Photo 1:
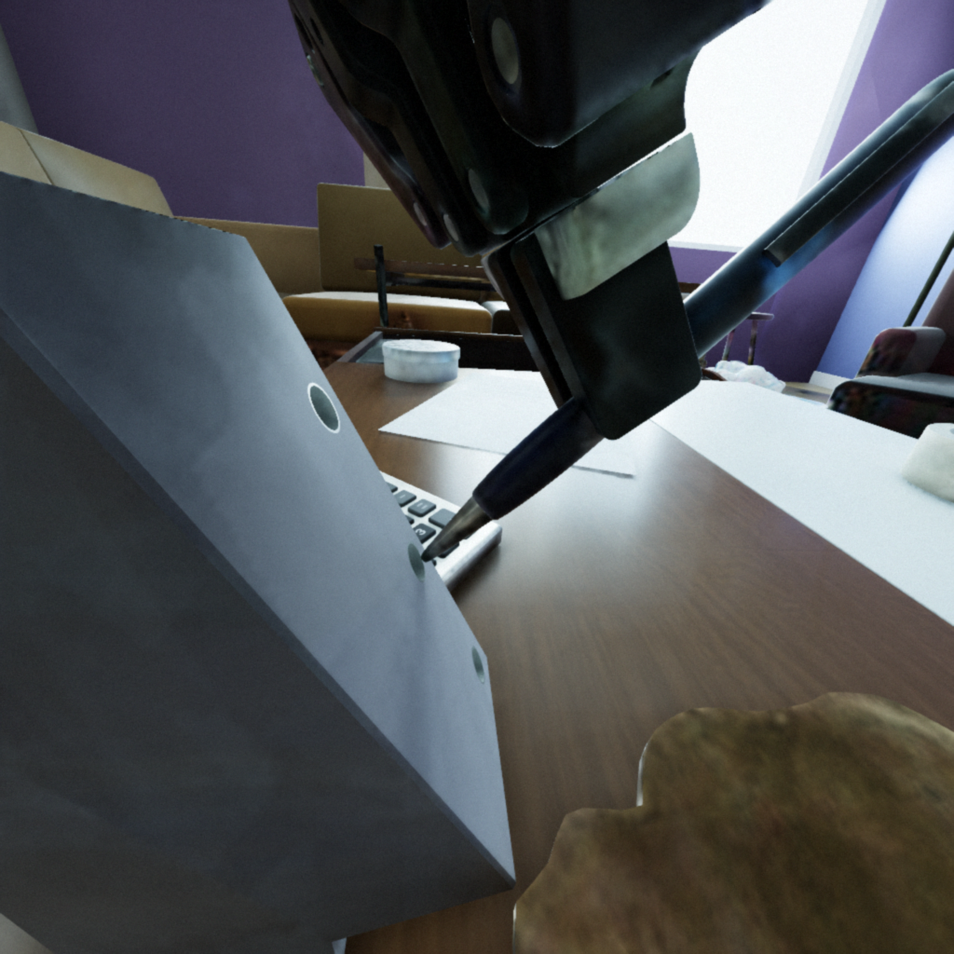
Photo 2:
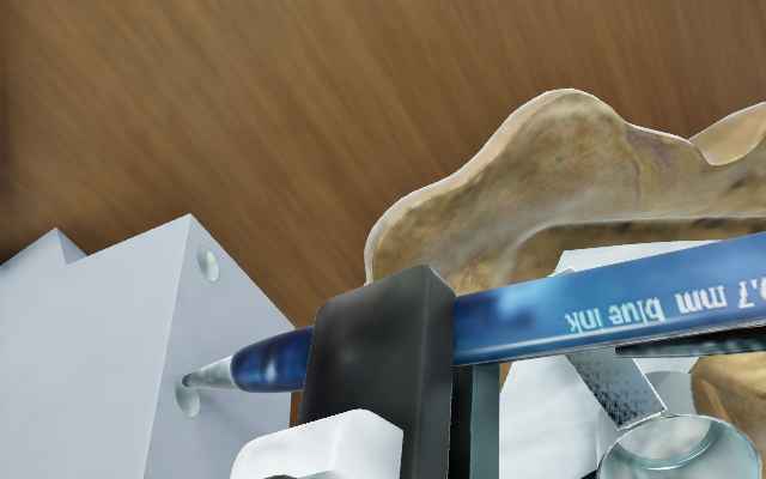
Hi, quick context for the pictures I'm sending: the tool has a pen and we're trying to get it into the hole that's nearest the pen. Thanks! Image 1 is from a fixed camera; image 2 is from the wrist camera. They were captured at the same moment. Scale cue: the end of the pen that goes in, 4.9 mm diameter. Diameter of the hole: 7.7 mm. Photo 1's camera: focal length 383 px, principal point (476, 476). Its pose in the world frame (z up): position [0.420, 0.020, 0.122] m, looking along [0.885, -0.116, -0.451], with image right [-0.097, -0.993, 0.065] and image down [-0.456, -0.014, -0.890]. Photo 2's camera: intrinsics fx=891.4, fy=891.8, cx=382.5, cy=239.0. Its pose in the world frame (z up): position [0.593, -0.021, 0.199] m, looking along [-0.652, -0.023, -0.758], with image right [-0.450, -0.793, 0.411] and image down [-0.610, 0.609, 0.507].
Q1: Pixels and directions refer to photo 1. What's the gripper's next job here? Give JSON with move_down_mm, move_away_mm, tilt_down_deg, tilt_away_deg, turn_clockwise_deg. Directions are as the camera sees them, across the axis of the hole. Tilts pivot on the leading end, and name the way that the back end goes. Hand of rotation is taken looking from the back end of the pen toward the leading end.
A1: {"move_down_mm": -0.1, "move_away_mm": -2.8, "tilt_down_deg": 20, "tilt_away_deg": 2, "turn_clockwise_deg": 0}
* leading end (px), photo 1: (422, 560)
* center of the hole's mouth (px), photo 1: (416, 561)
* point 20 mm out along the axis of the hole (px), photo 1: (509, 526)
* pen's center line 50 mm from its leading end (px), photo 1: (607, 399)
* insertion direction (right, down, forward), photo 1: [-0.93, 0.36, 0.09]
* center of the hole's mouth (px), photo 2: (187, 396)
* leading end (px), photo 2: (183, 381)
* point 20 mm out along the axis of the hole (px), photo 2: (278, 365)
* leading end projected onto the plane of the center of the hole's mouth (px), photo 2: (182, 382)
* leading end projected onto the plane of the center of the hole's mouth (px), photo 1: (420, 560)
